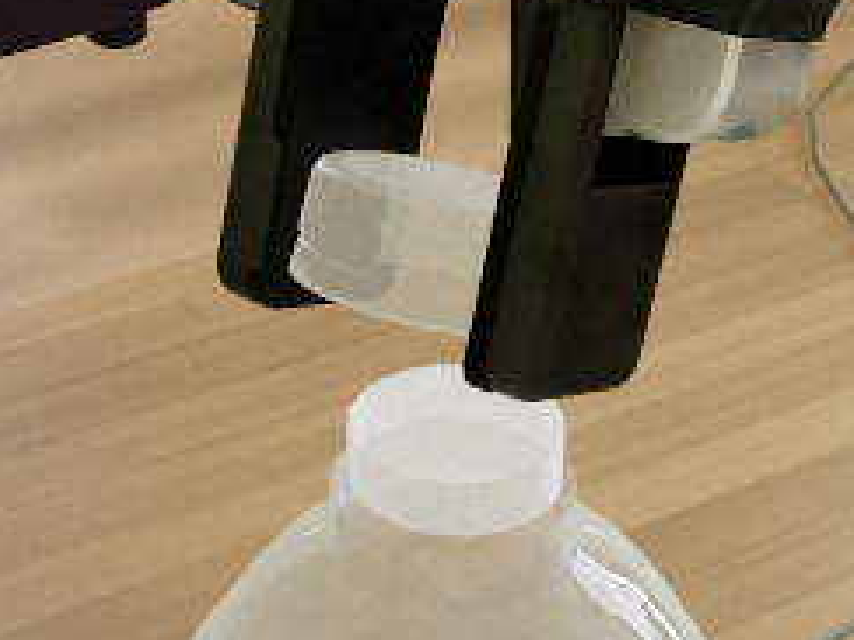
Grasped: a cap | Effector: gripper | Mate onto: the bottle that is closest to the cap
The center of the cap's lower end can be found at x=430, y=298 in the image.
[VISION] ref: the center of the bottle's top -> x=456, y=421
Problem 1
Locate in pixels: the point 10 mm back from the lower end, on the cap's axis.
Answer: x=450, y=199
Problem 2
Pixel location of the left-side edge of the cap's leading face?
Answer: x=289, y=268
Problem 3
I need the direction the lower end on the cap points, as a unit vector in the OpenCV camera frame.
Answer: [-0.23, 0.92, 0.31]
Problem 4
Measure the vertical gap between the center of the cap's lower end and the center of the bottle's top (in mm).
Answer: 12.8
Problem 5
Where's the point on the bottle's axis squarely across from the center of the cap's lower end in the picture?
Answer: x=458, y=311
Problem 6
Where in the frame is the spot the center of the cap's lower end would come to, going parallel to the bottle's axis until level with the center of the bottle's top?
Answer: x=429, y=408
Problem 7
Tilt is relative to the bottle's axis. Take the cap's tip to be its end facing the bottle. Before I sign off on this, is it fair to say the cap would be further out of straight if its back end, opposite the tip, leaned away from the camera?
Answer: Yes
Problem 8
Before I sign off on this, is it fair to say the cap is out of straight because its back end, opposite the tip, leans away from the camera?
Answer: Yes
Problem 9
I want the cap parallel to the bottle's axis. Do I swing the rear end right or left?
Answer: left
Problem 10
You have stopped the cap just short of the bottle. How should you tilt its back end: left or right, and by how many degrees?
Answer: Left, 10.6°
